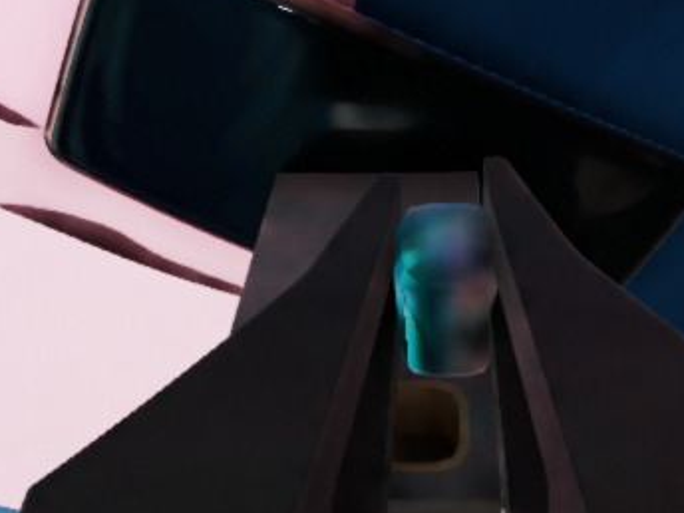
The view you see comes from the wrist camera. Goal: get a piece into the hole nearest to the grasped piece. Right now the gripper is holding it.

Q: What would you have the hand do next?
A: Tilt the piece's tail end 4° further from the camera, pivoting on its leading end. Shift the piece 6 mm to the left and 5 mm nearer to the camera. Then guide it straight in.
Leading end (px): (448, 348)
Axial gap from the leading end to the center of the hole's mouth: 15 mm
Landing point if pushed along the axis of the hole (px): (449, 400)
